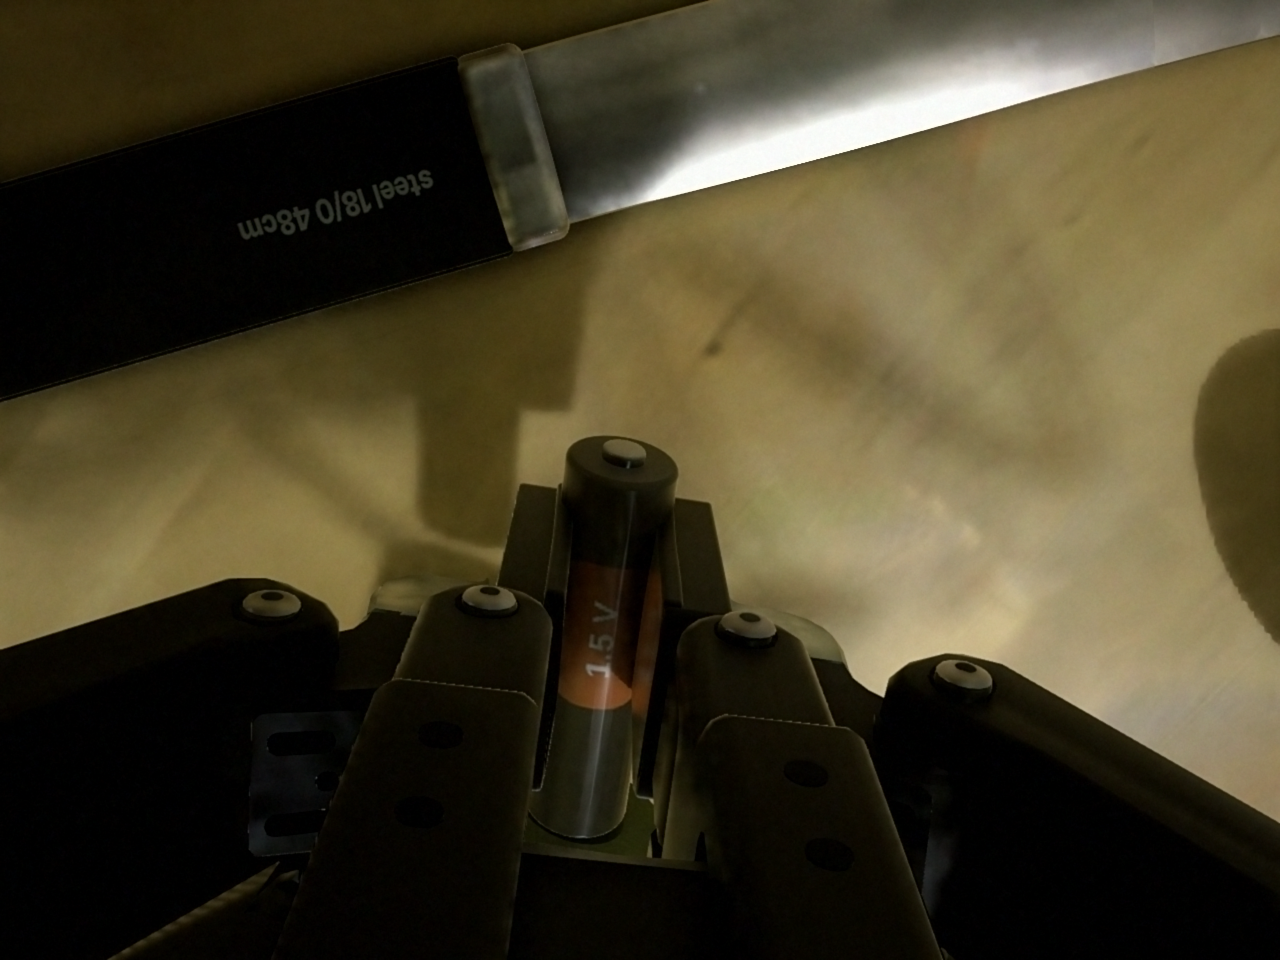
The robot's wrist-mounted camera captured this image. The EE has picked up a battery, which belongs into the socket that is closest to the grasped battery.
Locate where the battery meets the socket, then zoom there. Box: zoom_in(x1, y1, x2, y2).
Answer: zoom_in(140, 260, 840, 960)
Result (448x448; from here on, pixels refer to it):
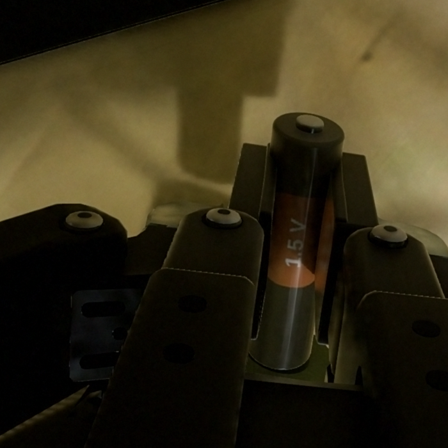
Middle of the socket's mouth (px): (275, 349)
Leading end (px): (277, 349)
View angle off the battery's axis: 51 deg
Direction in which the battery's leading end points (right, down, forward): [-0.16, 0.90, 0.41]
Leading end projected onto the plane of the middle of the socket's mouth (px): (271, 369)
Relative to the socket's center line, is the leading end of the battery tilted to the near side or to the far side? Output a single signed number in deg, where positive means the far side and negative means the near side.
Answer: 8
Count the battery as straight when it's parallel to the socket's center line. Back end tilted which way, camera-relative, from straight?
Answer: Toward the camera.
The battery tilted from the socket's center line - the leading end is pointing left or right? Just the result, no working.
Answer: Right
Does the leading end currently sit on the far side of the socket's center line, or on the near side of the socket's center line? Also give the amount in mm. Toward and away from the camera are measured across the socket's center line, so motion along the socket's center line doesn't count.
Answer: Near side, 7.7 mm
